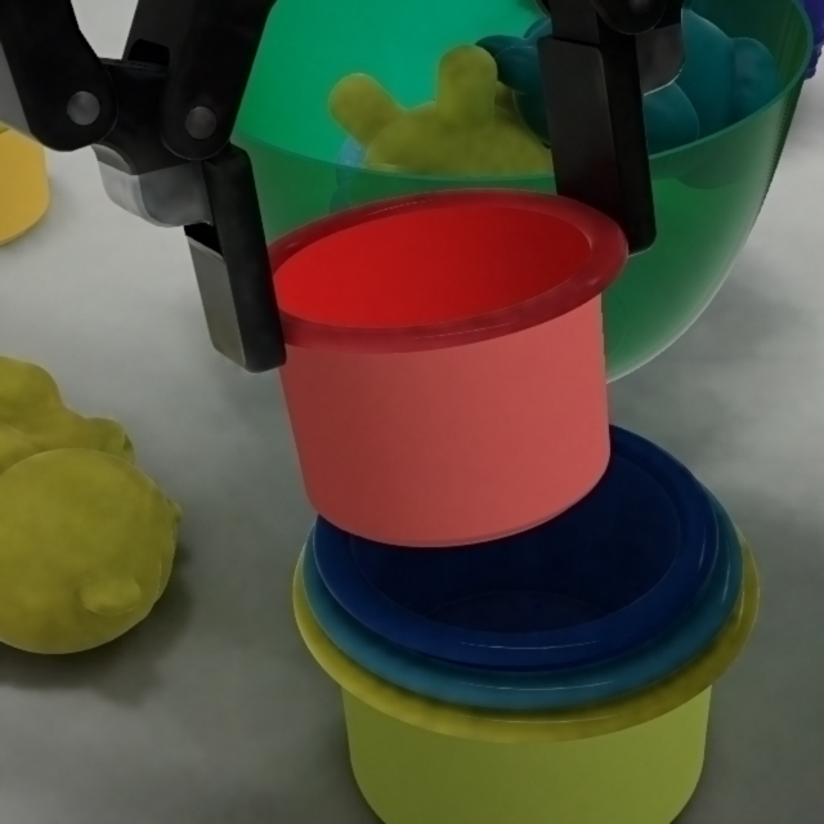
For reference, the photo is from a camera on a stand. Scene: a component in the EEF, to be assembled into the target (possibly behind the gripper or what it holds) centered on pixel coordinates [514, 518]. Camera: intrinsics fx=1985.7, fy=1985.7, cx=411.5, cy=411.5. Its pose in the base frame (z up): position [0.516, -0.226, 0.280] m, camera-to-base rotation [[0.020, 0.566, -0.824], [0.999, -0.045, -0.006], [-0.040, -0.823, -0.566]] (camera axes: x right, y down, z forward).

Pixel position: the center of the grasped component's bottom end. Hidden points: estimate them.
[458, 476]
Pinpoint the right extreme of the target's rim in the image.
[685, 514]
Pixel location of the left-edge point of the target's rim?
[344, 522]
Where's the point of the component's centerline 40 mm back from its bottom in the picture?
[430, 275]
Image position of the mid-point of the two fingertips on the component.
[444, 333]
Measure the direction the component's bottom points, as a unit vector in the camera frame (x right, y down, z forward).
[0.13, 0.89, 0.43]
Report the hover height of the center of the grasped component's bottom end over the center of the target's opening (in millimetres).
7 mm
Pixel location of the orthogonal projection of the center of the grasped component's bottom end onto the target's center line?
[514, 489]
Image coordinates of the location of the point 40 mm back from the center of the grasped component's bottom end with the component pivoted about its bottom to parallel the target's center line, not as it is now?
[452, 289]
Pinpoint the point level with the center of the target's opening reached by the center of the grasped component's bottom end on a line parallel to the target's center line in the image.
[459, 505]
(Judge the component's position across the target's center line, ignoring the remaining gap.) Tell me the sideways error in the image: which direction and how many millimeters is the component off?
Left, 10 mm
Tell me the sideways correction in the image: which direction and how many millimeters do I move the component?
Right, 10 mm
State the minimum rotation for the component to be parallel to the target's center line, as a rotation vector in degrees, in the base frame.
[-5, 9, 0]
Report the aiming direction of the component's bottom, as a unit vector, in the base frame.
[0.15, 0.09, -0.98]
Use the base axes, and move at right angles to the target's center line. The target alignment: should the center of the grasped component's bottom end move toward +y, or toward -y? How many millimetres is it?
+y, 10 mm
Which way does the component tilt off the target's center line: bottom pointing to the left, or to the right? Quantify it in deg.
right, 6°
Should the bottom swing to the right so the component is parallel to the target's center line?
no
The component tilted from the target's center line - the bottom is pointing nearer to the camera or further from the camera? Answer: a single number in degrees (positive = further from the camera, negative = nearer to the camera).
-8
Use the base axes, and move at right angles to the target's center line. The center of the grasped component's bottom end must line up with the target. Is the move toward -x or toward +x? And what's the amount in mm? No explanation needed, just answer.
+x, 5 mm
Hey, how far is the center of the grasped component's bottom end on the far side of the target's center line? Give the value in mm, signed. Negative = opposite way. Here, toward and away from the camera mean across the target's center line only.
4
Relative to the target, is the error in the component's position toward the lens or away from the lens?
Away from the lens
